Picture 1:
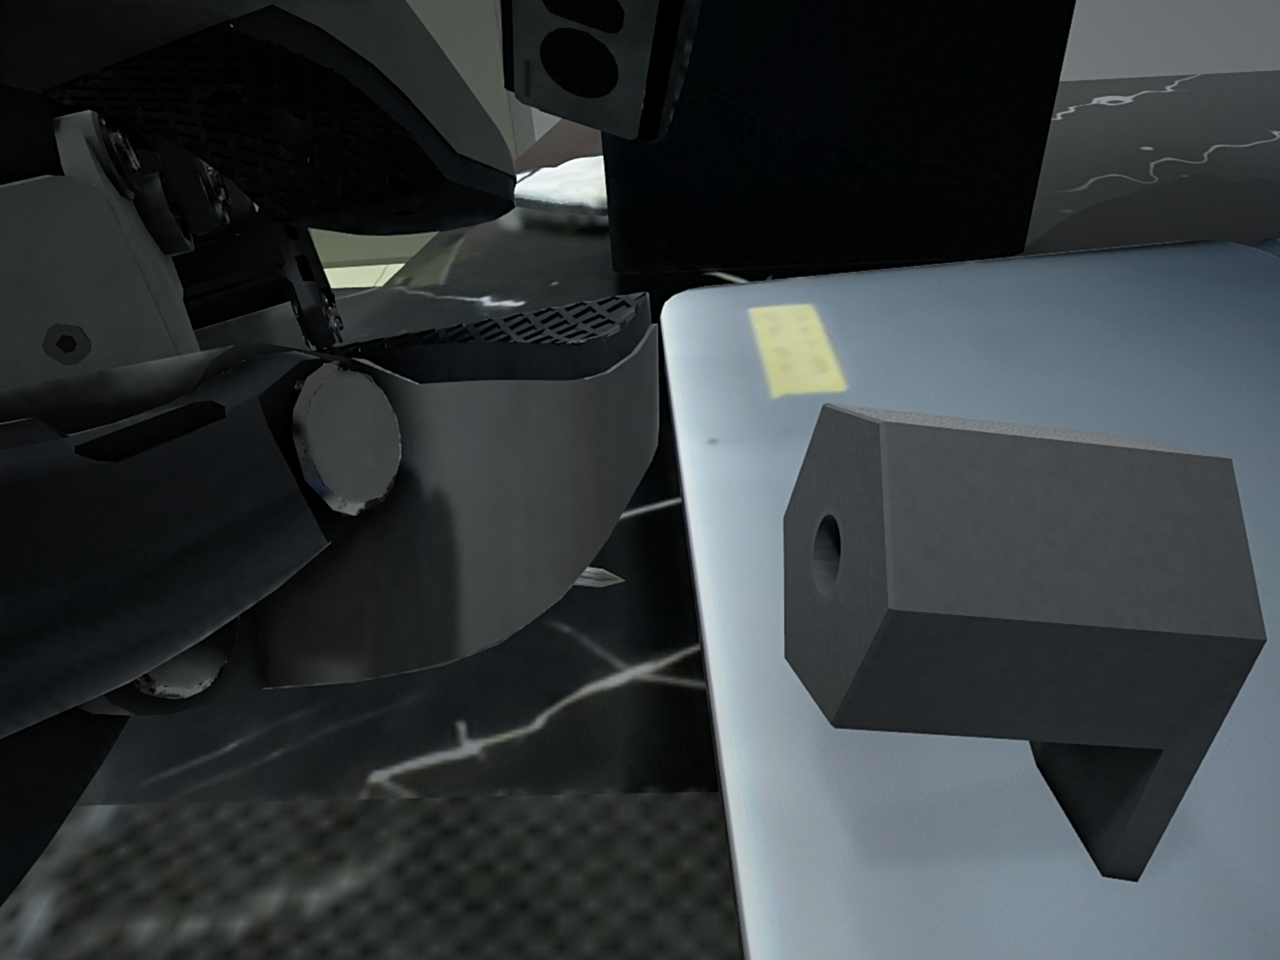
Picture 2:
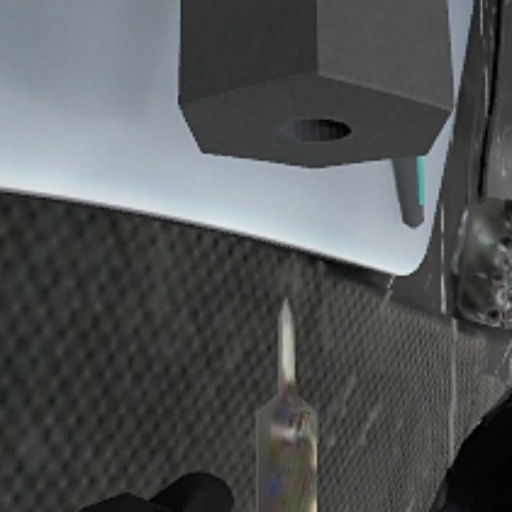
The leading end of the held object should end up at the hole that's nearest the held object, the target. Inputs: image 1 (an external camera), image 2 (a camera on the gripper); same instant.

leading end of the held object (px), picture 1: (625, 580)
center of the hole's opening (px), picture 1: (826, 554)
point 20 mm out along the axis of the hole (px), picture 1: (682, 542)
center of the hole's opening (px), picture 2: (315, 130)
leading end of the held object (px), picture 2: (286, 296)
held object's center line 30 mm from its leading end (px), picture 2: (286, 481)
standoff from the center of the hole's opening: 26.9 mm
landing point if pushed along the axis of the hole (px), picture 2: (285, 139)
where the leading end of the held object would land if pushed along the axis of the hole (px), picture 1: (814, 596)
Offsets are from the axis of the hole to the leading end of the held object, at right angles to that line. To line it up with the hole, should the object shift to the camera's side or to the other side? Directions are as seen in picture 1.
the camera's side
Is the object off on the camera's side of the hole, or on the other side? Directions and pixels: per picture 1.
the other side
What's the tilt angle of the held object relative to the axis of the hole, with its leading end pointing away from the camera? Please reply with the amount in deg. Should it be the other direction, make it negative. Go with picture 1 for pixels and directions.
0
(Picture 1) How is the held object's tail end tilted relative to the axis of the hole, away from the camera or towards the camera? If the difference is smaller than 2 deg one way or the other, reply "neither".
neither
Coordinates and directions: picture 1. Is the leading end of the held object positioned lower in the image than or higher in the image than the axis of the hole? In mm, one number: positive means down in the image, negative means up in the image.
5.8
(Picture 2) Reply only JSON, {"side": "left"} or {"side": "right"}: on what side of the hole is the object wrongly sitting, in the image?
{"side": "left"}
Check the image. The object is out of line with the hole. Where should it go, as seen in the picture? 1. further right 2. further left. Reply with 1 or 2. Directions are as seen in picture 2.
1
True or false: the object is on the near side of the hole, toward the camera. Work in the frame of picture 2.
False
